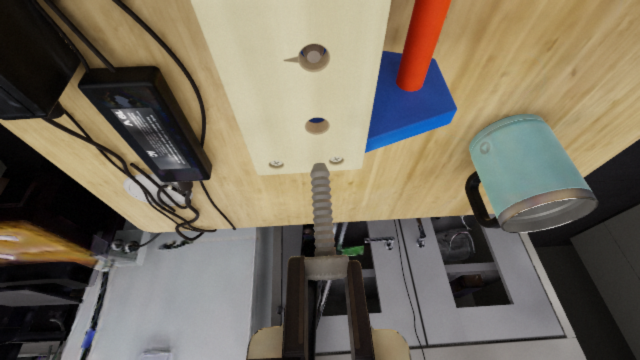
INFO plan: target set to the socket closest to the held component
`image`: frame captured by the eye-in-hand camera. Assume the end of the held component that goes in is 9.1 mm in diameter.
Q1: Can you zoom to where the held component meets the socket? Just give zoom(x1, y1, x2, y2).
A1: zoom(210, 70, 370, 230)
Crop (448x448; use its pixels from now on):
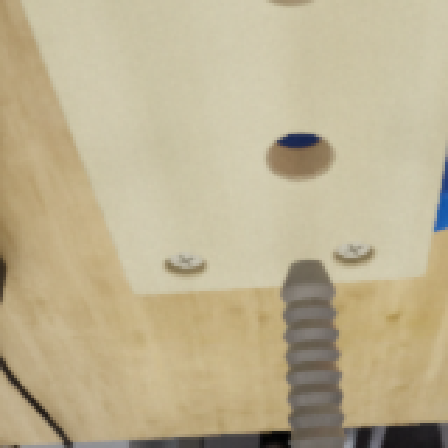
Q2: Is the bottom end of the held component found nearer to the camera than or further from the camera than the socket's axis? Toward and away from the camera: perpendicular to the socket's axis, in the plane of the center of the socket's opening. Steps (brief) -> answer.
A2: Leading end at (306, 265), socket at (300, 158)
Gap along the axis ≈ 27.9 mm
Pushed straight in, it lands at (297, 141)
Its miss has a component of 16.8 px nearer to the camera
Scale that way ≈ 3.76 px/mm
Offset = 16.8 / 3.76 = 4.5 mm
Answer: nearer
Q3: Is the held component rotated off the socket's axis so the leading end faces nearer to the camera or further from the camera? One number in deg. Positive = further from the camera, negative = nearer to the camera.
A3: -17
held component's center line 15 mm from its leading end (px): (312, 353)
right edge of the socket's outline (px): (332, 155)
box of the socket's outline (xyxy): [268, 135, 332, 179]
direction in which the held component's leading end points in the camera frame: [-0.06, -0.96, 0.26]
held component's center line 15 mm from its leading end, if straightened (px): (312, 343)
